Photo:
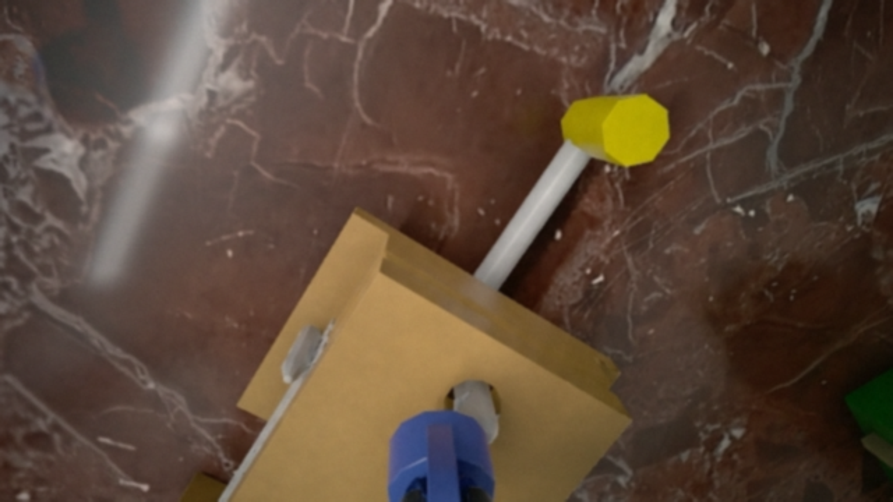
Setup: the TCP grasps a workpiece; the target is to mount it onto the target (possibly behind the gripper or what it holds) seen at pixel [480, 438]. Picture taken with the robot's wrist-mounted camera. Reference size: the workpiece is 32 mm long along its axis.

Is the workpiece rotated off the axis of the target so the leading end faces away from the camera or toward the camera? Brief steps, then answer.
If it were straight, the workpiece would be seen about 37° from end-on
It's seen about 49° from end-on
Its rear end leans 49 - 37 = 12° away from the camera, so its leading end points toward the camera
Answer: toward

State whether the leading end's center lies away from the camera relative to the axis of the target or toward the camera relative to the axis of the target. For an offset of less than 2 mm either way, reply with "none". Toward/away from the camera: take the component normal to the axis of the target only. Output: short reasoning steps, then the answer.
Leading end at (438, 444), target at (480, 438)
Gap along the axis ≈ 2.3 mm
Pushed straight on, it lands at (438, 437)
Its miss has a component of 5.8 px toward the camera
Scale that way ≈ 3.83 px/mm
Offset = 5.8 / 3.83 = 1.5 mm
Answer: none

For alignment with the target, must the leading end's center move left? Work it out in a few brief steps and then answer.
Leading end at (438, 444), target at (480, 438)
Gap along the axis ≈ 2.3 mm
Pushed straight on, it lands at (438, 437)
Its miss has a component of 41.3 px left
Scale that way ≈ 4.47 px/mm
Offset = 41.3 / 4.47 = 9.2 mm
Answer: no

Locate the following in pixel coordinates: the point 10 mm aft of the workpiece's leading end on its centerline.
(441, 484)

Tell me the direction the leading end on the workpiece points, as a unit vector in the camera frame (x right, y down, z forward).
[-0.06, -0.47, 0.88]

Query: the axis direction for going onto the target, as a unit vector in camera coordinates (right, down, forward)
[-0.05, -0.27, 0.96]

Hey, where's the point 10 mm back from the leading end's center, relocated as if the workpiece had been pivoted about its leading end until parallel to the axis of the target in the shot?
(440, 476)
